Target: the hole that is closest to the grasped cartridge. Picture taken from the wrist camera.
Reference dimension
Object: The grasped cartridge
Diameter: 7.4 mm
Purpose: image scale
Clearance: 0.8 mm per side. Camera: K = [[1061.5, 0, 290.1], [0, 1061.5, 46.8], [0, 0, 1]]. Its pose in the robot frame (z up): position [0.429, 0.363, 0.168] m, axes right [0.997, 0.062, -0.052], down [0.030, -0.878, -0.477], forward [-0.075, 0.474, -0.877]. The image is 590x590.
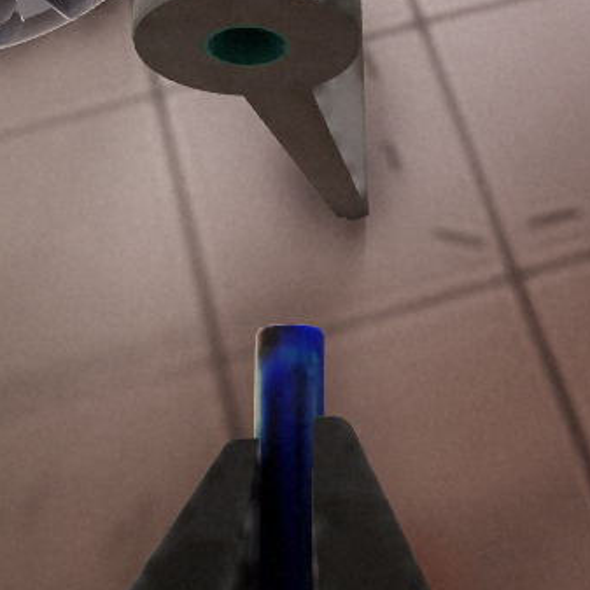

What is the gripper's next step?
Tilt the grasped cartridge's tail end 6° closer to the camera, pivoting on its leading end. Move the grasped cartridge 5 mm left and 7 mm closer to the camera. Then guide it straight in.
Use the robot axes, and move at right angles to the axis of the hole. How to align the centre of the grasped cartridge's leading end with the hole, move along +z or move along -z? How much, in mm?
8 mm +z
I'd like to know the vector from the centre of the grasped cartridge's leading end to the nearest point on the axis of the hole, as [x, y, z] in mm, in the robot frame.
[-4.6, -0.3, 7.6]
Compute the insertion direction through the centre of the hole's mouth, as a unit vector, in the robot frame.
[-0.06, 1.00, 0.00]
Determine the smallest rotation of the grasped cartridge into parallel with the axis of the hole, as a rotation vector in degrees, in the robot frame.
[-6, 0, 1]
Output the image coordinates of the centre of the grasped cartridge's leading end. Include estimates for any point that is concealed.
[290, 327]
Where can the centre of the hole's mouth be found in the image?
[247, 46]
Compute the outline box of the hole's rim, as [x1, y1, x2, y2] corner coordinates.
[207, 27, 286, 64]
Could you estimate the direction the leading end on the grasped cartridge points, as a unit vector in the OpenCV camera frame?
[0.01, -0.92, 0.38]
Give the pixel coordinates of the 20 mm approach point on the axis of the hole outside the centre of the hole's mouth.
[243, 211]
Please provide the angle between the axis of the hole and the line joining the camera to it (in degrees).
61
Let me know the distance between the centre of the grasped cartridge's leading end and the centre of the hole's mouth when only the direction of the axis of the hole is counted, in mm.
30
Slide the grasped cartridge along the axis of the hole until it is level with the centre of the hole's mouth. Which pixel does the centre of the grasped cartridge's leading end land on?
[290, 75]
